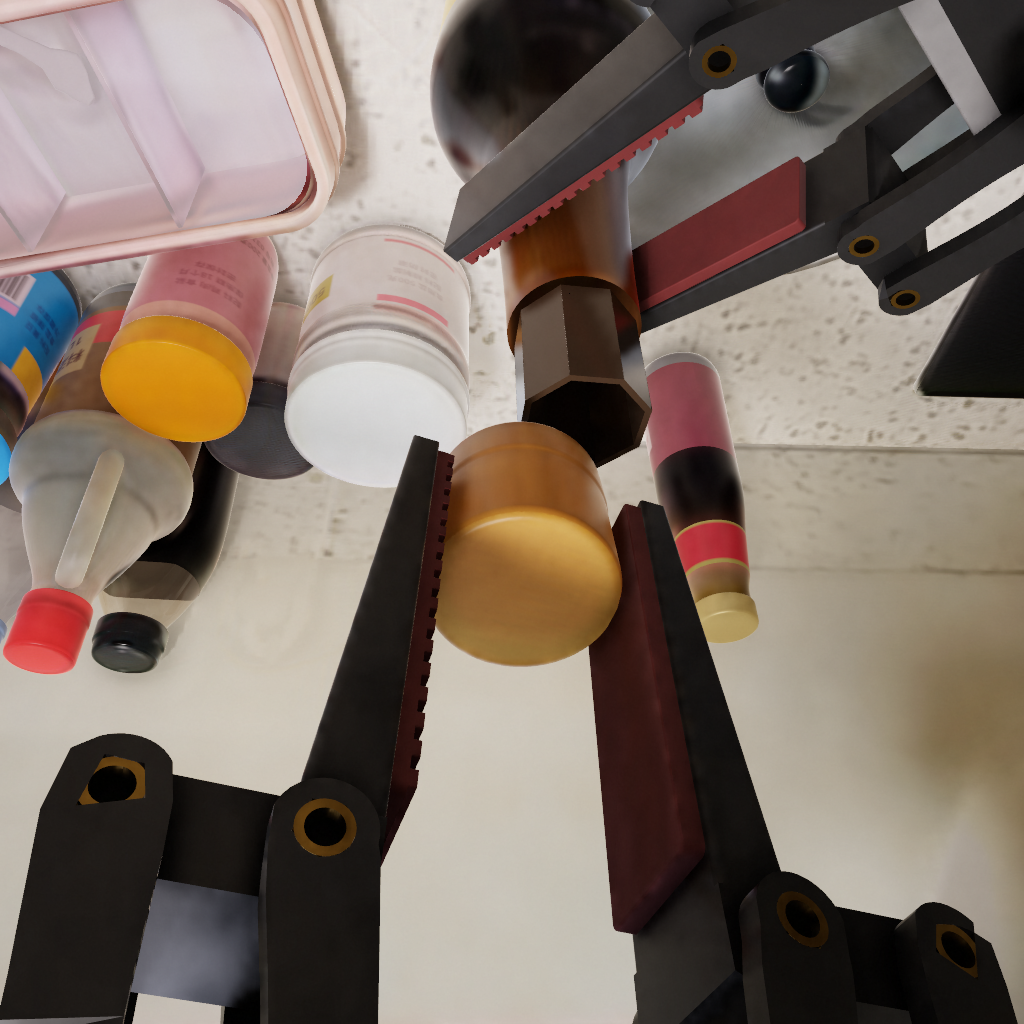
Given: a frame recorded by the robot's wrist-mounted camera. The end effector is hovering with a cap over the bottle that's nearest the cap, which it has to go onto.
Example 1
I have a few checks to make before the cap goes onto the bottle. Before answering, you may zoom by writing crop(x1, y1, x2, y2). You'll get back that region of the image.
crop(260, 300, 690, 730)
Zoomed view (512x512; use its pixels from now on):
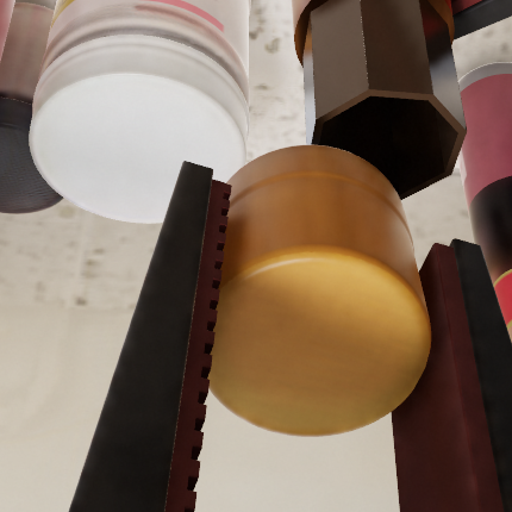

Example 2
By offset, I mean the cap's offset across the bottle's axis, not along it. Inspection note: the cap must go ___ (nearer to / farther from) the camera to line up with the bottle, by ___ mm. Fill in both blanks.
Nearer to, 1.7 mm

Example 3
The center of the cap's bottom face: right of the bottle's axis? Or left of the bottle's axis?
Left

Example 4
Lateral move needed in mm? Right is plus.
14.2 mm

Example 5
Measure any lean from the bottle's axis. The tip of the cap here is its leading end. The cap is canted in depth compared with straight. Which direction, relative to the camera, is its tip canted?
Away from the camera

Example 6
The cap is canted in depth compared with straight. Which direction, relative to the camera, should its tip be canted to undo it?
Toward the camera
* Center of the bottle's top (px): [385, 149]
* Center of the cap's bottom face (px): [307, 232]
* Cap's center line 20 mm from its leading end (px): [310, 301]
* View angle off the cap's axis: 32 degrees
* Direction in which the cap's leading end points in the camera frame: [-0.02, -0.54, 0.84]
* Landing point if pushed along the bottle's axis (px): [305, 161]
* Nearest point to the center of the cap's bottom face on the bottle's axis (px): [392, 219]
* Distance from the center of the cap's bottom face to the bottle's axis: 14.3 mm
